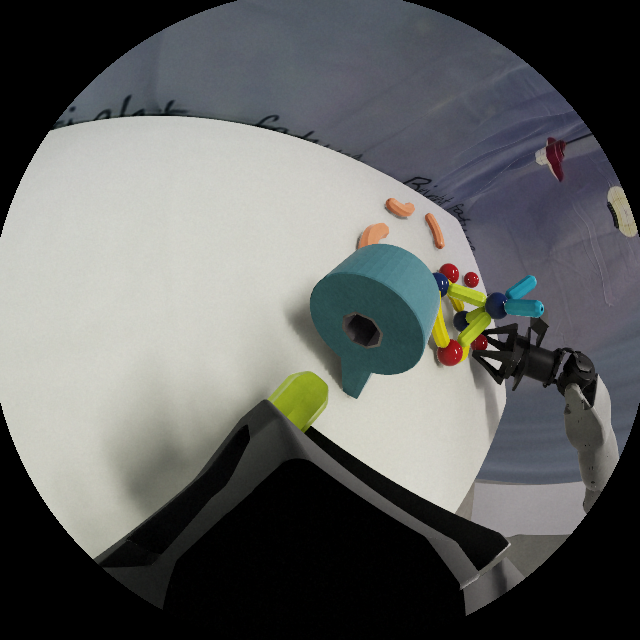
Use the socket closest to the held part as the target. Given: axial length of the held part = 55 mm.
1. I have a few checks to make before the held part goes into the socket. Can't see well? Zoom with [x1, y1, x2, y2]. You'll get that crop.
[230, 280, 410, 460]
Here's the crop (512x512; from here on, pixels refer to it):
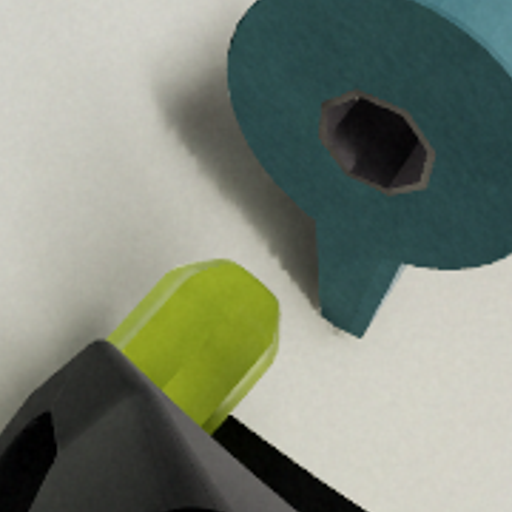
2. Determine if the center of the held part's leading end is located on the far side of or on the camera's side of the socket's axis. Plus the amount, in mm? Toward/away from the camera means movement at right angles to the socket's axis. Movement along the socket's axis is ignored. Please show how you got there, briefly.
Leading end at (251, 281), socket at (374, 145)
Gap along the axis ≈ 37.1 mm
Pushed straight in, it lands at (373, 123)
Its miss has a component of 17.1 px towards the camera
Scale that way ≈ 3.73 px/mm
Offset = 17.1 / 3.73 = 4.6 mm
Final answer: Camera's side, 4.6 mm
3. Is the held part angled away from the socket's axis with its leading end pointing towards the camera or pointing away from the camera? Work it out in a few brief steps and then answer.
If it were straight, the held part would be seen about 66° from end-on
It's seen about 81° from end-on
Its back end leans 81 - 66 = 15° away from the camera, so its leading end points towards the camera
Final answer: Towards
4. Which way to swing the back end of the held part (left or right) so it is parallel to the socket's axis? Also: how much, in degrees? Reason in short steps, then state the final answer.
Leading end at (251, 281)
10 mm back along its center line: (205, 335)
If it were straight, that would be at (209, 334)
The difference has a component of 2.8 px left
At about 7.35 px/mm, that's 2.8 / 7.35 = 0.4 mm
Its back end leans asin(0.4 / 10) = 2° that way, so its leading end points right
Final answer: Right, 2°
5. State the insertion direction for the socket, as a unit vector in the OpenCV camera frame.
[0.56, -0.59, 0.58]
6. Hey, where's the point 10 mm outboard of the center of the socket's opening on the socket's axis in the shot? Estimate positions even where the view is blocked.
(347, 182)
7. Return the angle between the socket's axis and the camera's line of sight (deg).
50°
